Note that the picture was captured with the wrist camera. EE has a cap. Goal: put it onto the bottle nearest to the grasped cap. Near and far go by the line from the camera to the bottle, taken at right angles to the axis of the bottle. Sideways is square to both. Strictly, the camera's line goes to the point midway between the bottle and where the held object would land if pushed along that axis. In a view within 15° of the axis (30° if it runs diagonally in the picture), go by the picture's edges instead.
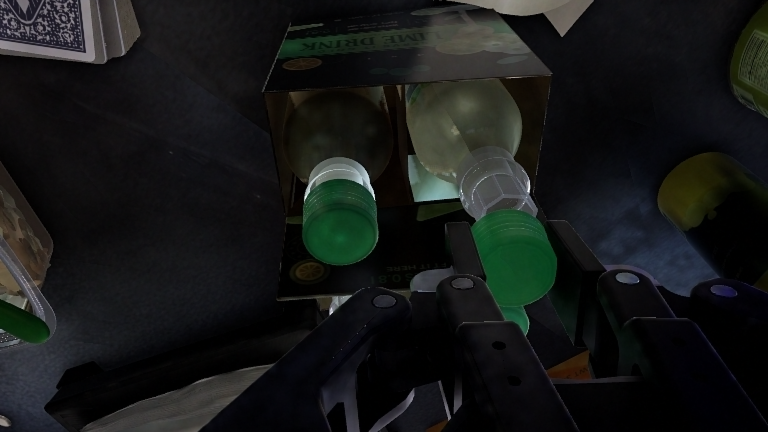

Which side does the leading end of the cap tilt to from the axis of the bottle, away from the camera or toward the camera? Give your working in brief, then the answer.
If it were straight, the cap would be seen about 40° from end-on
It's seen about 33° from end-on
Its rear end leans 40 - 33 = 7° toward the camera, so its leading end points away from the camera
Final answer: Away

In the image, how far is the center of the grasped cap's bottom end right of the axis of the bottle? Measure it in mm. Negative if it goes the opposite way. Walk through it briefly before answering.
Leading end at [504, 242], bottle at [508, 218]
Gap along the axis ≈ 12.6 mm
Pushed straight on, it lands at [494, 219]
Its miss has a component of 12.9 px left
Scale that way ≈ 3.05 px/mm
Offset = 12.9 / 3.05 = 4.2 mm
Final answer: -4.2

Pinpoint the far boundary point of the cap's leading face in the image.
[518, 271]

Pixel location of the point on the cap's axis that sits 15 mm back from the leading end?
[513, 268]

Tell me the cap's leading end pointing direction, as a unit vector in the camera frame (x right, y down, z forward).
[0.02, -0.48, 0.88]

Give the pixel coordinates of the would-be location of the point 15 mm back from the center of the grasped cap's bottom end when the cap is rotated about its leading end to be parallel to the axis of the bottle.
[518, 272]
